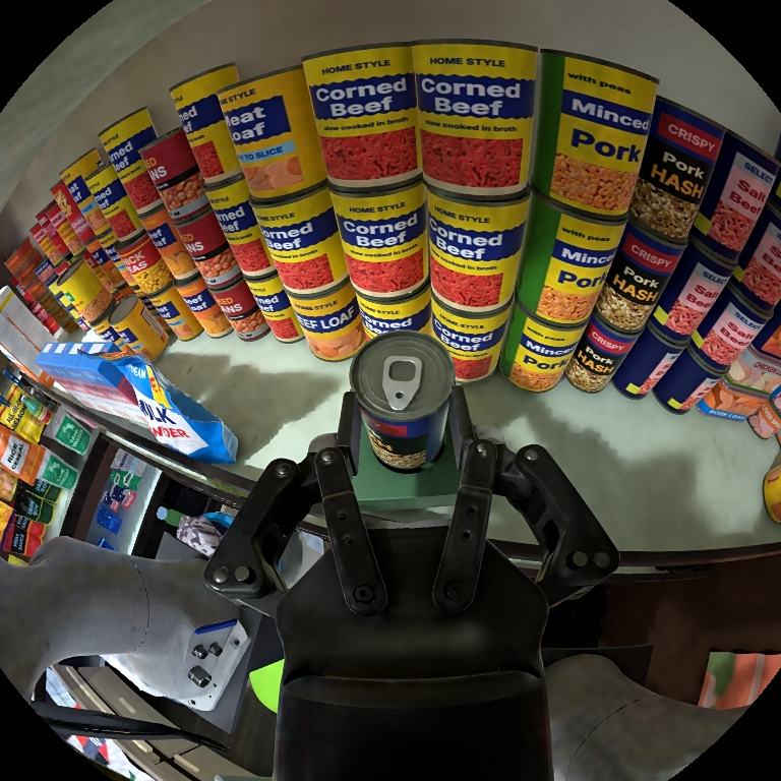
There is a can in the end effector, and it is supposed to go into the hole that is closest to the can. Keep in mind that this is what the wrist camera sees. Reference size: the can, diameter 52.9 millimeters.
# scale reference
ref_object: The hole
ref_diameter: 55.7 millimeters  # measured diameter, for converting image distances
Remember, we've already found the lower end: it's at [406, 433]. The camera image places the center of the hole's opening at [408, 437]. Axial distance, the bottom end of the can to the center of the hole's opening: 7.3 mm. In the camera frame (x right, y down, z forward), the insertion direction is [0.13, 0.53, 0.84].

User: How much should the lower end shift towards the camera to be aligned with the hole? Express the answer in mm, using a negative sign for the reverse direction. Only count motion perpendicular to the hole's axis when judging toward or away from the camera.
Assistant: 0.2
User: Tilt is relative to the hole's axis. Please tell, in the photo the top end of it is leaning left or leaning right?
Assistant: right
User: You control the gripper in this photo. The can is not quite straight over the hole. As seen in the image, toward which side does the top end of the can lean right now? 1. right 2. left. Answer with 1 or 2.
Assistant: 1
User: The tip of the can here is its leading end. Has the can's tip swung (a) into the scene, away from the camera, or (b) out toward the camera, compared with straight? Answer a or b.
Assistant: a
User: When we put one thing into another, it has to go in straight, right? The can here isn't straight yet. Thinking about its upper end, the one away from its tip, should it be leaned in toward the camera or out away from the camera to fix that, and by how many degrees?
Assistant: Out away from the camera, 3 degrees.
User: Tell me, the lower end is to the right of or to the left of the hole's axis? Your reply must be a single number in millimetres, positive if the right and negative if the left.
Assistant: -0.6
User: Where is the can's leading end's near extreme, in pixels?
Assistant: [413, 468]
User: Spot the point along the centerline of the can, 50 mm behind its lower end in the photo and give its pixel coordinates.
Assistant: [404, 400]
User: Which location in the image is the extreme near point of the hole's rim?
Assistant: [415, 473]
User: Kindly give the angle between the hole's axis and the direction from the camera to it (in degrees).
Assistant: 25 degrees
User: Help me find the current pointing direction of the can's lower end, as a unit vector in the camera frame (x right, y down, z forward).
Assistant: [0.07, 0.49, 0.87]
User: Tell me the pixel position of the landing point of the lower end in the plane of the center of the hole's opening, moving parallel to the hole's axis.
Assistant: [407, 437]
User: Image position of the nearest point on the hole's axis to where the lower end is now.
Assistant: [407, 433]
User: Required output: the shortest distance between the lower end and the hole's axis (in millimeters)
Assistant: 0.6 mm
